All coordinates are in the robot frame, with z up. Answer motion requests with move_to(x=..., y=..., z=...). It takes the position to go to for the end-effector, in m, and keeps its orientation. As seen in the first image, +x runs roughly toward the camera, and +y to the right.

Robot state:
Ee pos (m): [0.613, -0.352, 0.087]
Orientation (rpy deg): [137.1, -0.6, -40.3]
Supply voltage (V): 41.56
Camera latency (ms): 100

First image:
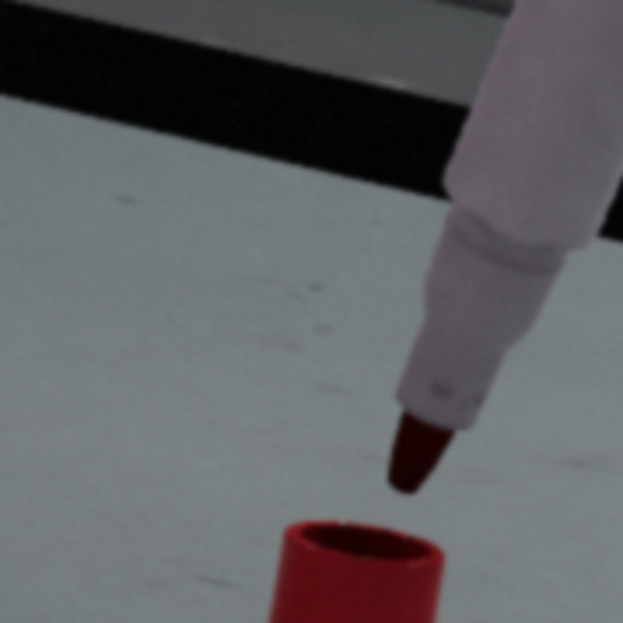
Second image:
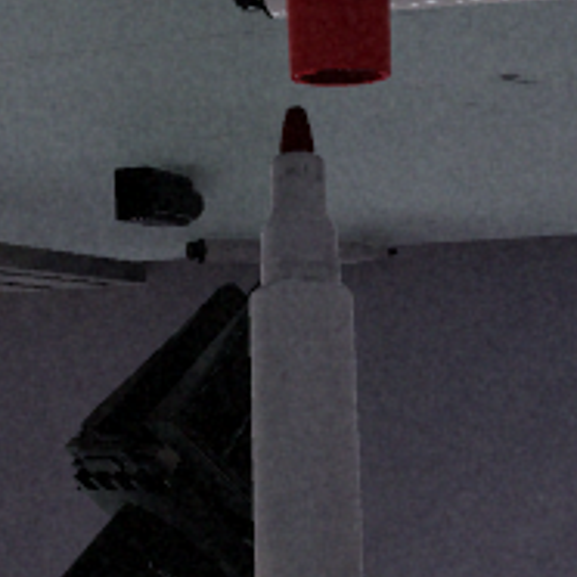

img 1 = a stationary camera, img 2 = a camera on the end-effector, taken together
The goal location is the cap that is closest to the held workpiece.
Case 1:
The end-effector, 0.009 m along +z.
move_to(x=0.613, y=-0.352, z=0.096)
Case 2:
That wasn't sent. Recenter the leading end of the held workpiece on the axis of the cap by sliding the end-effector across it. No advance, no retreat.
move_to(x=0.617, y=-0.353, z=0.087)
